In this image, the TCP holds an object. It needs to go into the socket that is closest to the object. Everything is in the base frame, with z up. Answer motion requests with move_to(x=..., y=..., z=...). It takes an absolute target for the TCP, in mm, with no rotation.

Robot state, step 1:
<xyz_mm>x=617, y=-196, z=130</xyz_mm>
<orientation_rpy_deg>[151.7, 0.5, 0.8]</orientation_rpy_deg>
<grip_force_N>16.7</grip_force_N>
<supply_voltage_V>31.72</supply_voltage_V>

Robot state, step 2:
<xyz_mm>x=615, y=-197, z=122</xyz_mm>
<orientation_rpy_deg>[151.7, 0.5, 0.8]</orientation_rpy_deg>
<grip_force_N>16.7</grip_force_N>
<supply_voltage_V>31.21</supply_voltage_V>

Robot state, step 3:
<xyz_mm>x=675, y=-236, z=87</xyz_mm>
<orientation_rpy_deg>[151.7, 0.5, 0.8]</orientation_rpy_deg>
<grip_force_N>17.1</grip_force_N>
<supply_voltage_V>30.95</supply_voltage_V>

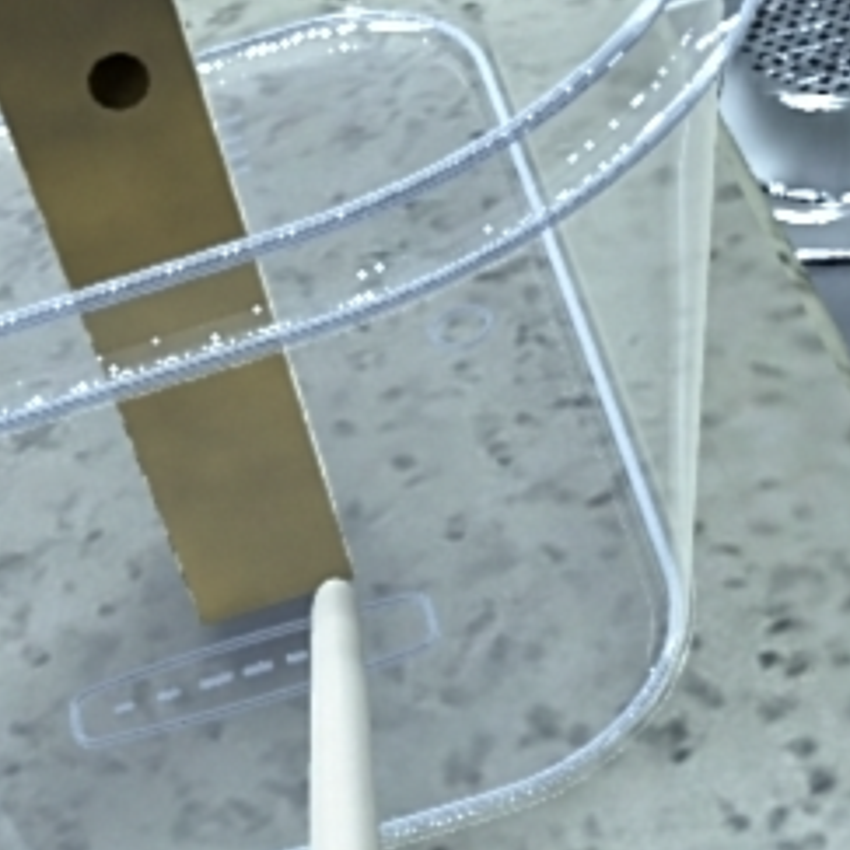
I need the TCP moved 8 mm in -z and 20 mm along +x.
move_to(x=695, y=-236, z=79)
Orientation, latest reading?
[151.7, 0.5, 0.8]
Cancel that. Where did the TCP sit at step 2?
x=615, y=-197, z=122
